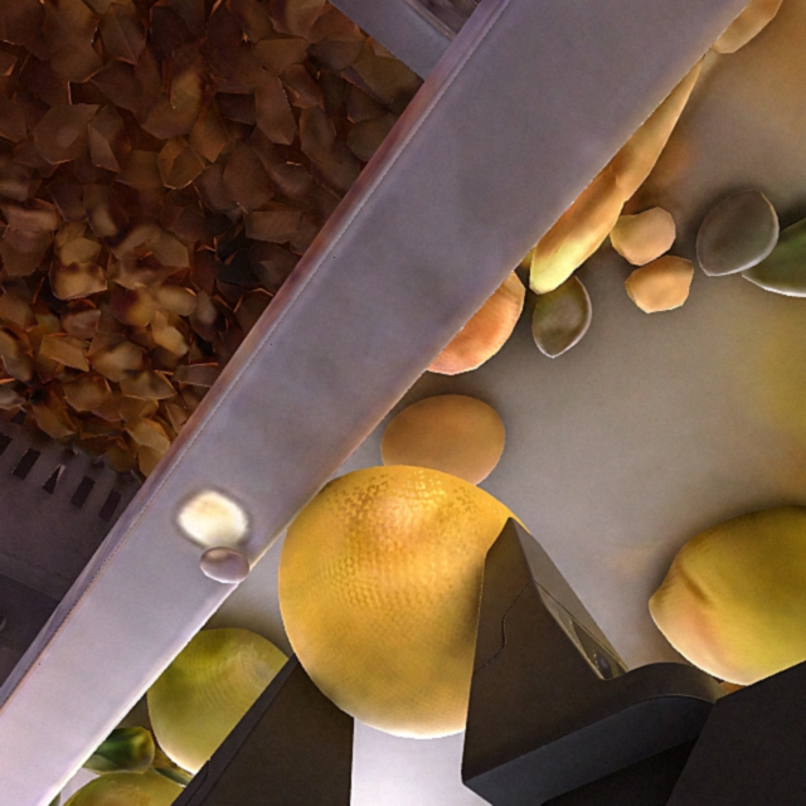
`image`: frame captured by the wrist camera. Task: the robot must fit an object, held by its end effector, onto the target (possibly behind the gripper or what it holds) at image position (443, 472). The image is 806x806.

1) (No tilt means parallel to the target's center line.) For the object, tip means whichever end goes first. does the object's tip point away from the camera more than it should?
yes
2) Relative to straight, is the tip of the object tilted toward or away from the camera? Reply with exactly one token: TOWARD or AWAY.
AWAY
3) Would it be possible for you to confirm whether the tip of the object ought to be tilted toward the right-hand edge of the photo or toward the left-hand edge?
It ought to be tilted toward the left-hand edge.
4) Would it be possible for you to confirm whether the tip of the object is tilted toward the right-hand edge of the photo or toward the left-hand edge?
It is tilted toward the right-hand edge.
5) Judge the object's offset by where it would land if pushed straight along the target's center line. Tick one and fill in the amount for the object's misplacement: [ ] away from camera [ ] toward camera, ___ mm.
Away from camera, 3.6 mm
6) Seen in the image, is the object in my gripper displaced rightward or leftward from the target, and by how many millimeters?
Leftward, 7.5 mm
